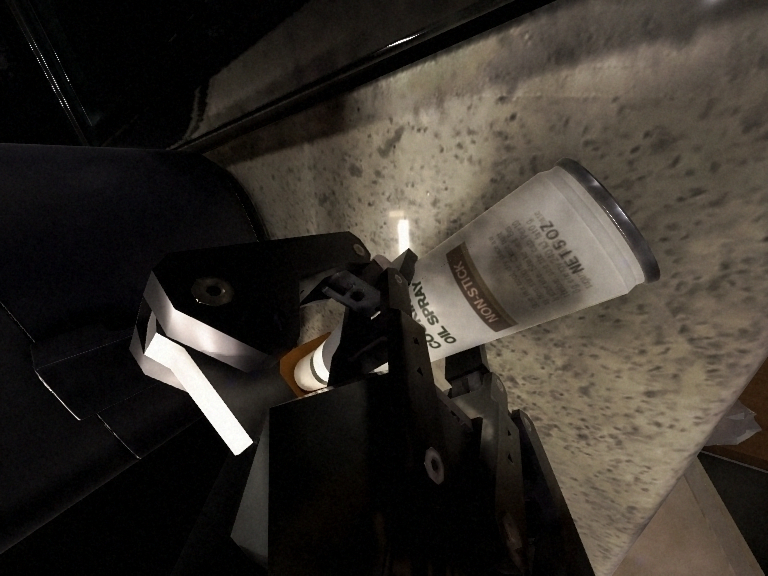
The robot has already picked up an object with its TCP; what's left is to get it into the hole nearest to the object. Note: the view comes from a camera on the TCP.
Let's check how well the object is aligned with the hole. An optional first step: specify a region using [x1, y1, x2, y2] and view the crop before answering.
[260, 320, 360, 420]
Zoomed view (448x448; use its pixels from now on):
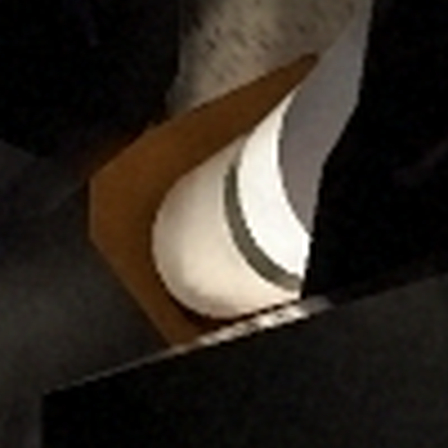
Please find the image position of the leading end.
(218, 241)
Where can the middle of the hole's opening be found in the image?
(241, 244)
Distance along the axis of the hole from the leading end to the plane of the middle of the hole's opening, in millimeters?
2 mm
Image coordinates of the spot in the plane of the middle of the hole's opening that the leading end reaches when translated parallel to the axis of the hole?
(214, 243)
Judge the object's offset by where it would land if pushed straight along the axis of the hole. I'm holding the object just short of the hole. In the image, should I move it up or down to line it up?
down
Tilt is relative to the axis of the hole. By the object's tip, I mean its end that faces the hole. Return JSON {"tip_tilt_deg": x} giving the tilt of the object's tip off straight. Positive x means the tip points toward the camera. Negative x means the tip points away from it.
{"tip_tilt_deg": 3}
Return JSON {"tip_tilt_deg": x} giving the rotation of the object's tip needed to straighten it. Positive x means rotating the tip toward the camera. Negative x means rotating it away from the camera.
{"tip_tilt_deg": -3}
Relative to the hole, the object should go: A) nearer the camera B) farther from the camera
B
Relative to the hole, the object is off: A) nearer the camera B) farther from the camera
A
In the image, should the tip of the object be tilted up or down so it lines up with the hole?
up
